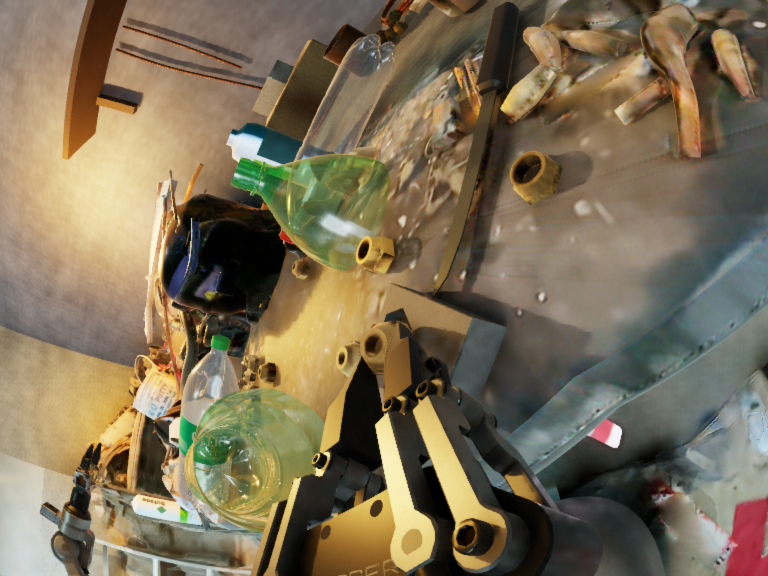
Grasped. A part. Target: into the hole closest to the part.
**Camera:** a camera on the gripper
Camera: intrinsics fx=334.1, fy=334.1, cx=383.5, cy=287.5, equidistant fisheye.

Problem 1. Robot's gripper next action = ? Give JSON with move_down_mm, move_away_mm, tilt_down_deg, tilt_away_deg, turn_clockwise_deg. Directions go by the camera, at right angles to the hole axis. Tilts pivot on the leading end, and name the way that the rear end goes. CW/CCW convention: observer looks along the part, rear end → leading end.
{"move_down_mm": -7.7, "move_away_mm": 11.1, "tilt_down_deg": 1, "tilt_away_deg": 18, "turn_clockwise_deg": 0}
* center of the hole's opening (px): x=393, y=334
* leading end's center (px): x=396, y=350
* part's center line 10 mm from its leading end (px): x=384, y=347
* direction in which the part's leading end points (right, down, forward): [0.60, 0.26, 0.76]
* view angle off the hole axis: 55°
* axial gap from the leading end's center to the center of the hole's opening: 0.004 m
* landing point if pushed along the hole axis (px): x=403, y=351
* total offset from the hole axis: 0.014 m
